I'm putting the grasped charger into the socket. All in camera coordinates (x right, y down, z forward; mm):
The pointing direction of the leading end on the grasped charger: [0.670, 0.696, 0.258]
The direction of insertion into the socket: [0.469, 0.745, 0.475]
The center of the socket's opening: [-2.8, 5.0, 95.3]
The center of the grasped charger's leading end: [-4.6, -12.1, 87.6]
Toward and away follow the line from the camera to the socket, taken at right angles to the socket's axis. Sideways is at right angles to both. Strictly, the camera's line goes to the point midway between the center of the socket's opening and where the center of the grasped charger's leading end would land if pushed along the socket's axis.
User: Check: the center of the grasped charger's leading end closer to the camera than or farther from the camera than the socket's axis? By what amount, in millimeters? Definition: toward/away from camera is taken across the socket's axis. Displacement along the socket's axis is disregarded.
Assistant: 0.4 mm farther
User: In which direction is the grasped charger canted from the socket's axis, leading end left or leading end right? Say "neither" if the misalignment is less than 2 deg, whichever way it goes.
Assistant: right
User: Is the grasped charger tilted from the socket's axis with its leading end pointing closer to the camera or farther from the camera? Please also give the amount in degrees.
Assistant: 13 deg closer
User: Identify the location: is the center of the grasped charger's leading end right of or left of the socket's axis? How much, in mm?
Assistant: 7.6 mm right
